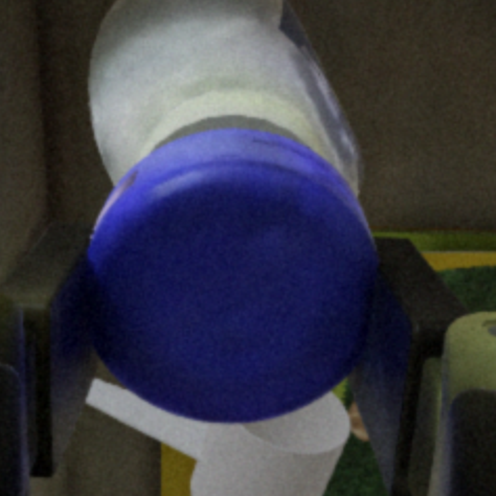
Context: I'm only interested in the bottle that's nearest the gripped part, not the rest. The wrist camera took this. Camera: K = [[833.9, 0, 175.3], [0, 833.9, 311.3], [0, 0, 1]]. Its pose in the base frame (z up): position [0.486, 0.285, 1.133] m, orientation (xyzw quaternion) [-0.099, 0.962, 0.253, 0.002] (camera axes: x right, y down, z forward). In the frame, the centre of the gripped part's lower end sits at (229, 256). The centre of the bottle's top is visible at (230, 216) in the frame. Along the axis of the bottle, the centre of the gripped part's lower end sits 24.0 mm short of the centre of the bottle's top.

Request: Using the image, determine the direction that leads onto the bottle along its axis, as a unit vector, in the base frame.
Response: [0.00, 0.00, -1.00]
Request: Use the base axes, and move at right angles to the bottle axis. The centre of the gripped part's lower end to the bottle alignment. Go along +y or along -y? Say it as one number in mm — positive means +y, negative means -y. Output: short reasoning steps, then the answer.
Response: Move right ≈ 0.1 mm, along [-0.97, -0.23, 0.00]
Move to the far side ≈ 3.7 mm, along [-0.23, 0.97, 0.00]
y: 0.1 × -0.23 + 3.7 × 0.97 = 3.6 mm
So: 3.6
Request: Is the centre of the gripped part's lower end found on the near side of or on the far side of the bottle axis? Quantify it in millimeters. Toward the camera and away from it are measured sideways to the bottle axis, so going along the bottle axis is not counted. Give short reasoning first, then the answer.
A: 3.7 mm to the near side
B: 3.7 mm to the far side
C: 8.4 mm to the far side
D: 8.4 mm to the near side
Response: Leading end at (229, 256), bottle at (230, 216)
Gap along the axis ≈ 24.0 mm
Pushed straight on, it lands at (229, 196)
Its miss has a component of 19.9 px to the near side
Scale that way ≈ 5.38 px/mm
Offset = 19.9 / 5.38 = 3.7 mm
So: A
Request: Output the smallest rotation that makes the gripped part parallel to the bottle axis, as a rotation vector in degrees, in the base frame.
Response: [1, 0, 0]
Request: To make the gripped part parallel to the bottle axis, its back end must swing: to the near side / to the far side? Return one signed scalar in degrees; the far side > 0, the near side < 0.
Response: -1
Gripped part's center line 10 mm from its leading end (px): (230, 288)
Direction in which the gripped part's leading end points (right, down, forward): [0.05, -0.50, 0.87]
